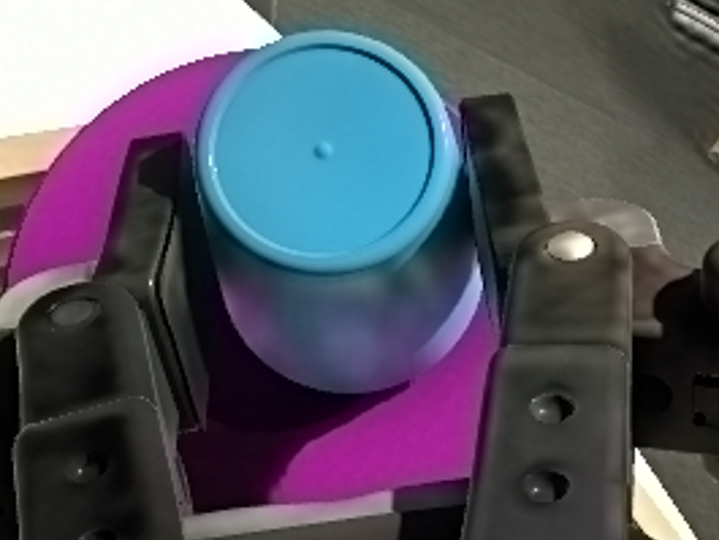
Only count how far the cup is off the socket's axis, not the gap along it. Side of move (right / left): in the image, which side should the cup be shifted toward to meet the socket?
Left
